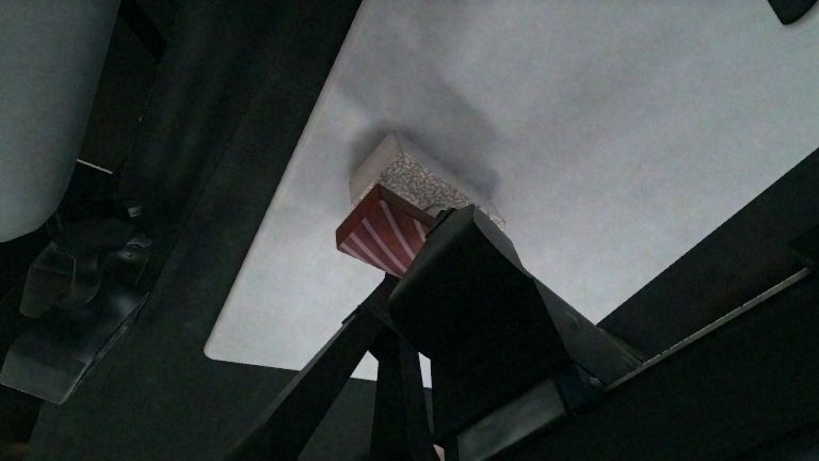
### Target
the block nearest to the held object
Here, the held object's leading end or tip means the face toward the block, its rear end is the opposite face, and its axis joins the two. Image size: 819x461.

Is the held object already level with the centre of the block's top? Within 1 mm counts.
No
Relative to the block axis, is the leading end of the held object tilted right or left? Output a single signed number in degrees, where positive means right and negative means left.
0
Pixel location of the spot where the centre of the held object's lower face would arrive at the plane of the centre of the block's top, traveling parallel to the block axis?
[418, 211]
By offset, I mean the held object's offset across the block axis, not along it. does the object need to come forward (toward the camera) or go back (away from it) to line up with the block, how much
back, 8 mm
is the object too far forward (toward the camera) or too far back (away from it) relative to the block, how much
too far forward, 8 mm
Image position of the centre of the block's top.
[435, 219]
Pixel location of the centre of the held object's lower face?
[432, 250]
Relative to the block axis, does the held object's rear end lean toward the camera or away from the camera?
Away
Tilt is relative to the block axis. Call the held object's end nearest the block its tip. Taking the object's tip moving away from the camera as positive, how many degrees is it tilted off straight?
-2°
